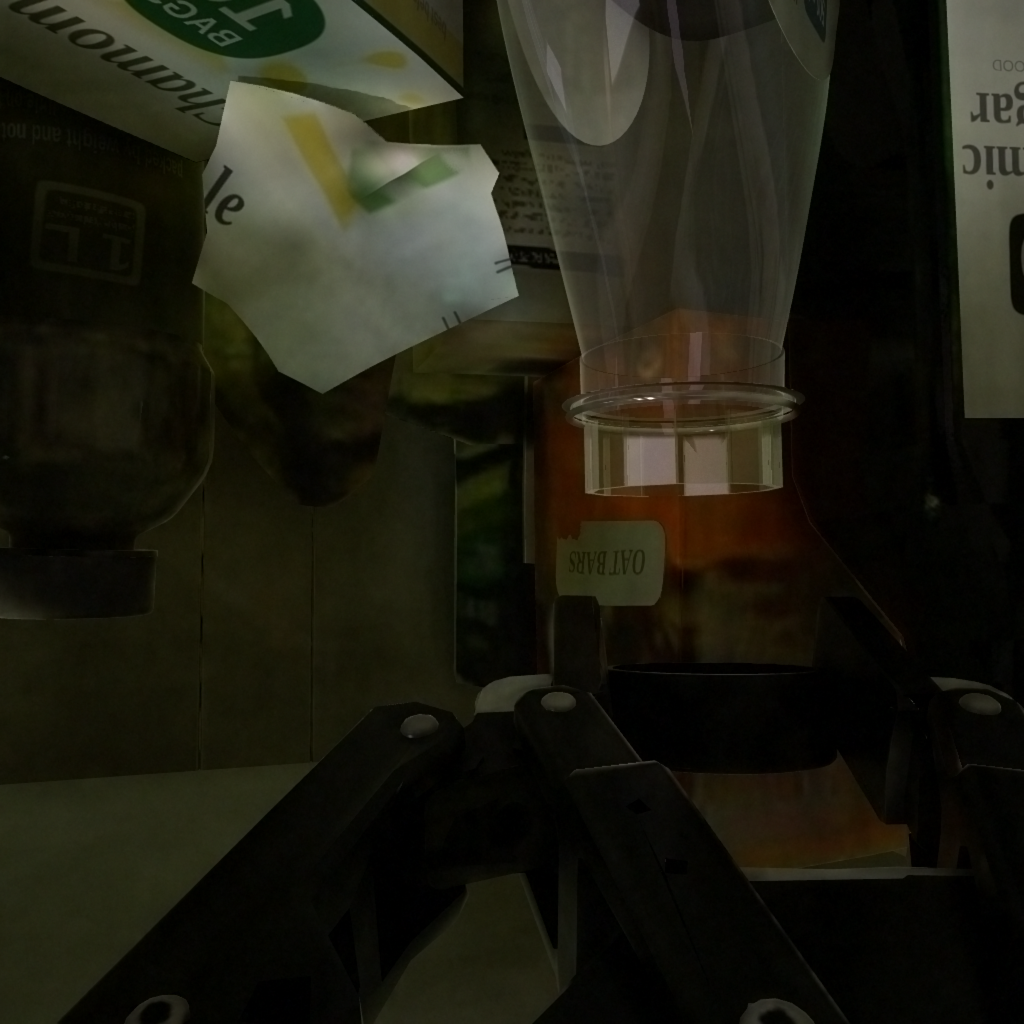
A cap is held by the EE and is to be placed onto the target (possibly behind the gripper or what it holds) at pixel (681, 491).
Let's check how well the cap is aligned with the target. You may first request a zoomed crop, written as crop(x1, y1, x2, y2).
crop(470, 440, 970, 940)
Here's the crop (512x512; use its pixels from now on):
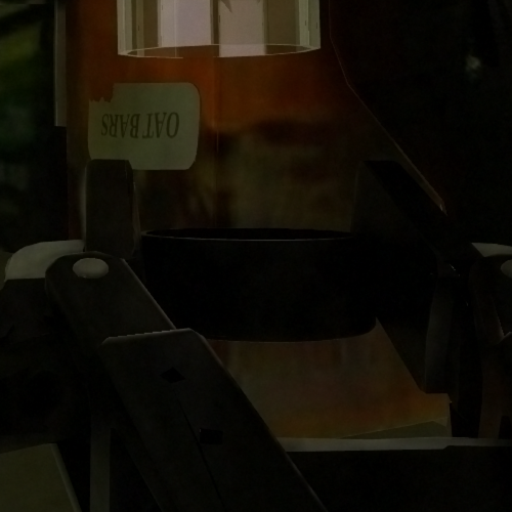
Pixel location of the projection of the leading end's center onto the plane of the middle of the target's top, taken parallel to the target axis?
(246, 53)
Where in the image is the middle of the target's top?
(216, 52)
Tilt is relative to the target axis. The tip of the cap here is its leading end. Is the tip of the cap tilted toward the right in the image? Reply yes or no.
no
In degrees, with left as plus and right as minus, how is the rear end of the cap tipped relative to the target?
-2°
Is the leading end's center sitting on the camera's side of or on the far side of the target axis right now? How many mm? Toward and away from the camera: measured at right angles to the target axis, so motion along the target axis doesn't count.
Can't tell exactly from this view: somewhere between 3.0 mm to the camera's side and 7.0 mm to the far side. I'd look again from closer, or from another side.
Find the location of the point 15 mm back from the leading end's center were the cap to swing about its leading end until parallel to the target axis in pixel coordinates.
(249, 321)
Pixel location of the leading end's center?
(248, 231)
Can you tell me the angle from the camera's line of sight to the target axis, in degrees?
86°
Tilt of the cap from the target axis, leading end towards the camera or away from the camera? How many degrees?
away, 3°
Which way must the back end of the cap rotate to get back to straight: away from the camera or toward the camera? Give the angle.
Away from the camera, 3°
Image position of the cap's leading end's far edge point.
(246, 225)
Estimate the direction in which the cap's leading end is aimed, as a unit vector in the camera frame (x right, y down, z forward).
[-0.02, -0.99, 0.11]
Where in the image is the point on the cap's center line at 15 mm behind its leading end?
(251, 322)
